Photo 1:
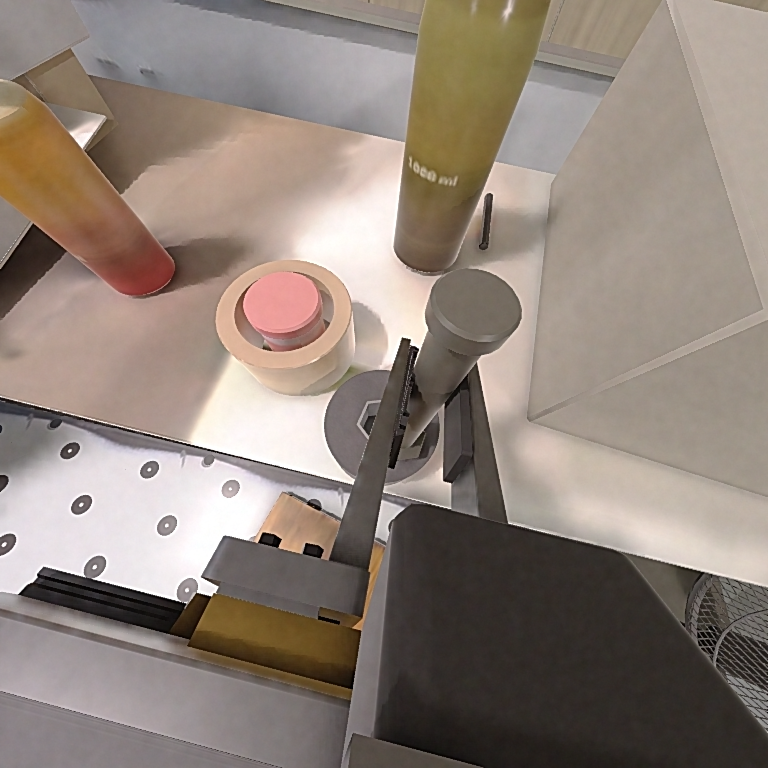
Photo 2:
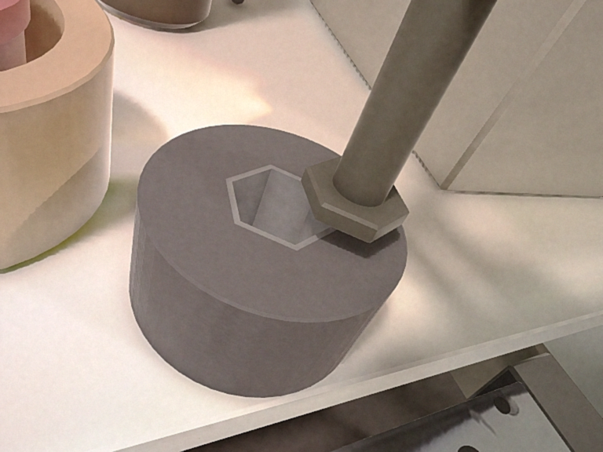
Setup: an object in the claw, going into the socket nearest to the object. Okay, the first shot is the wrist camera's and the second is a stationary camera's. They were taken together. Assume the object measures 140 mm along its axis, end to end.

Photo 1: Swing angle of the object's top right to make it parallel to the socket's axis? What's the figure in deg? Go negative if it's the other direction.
-1

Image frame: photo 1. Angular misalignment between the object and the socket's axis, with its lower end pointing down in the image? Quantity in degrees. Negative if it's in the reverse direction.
+1

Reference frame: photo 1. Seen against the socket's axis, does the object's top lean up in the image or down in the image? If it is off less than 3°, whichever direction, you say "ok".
ok

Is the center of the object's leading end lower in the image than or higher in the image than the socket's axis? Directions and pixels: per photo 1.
lower

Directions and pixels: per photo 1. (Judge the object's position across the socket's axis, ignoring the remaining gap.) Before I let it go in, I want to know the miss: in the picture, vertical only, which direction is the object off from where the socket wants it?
Down
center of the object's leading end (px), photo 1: (401, 438)
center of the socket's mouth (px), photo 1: (382, 421)
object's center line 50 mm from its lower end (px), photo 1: (414, 416)
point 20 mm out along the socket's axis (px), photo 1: (384, 413)
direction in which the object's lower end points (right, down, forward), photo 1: [-0.08, 0.42, 0.91]
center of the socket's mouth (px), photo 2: (282, 203)
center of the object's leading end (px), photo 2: (350, 204)
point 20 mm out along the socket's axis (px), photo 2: (301, 154)
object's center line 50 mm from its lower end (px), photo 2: (428, 51)
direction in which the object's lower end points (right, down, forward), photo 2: [-0.31, 0.70, 0.64]
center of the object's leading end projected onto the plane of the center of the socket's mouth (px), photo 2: (338, 227)
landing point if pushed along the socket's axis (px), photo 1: (399, 441)
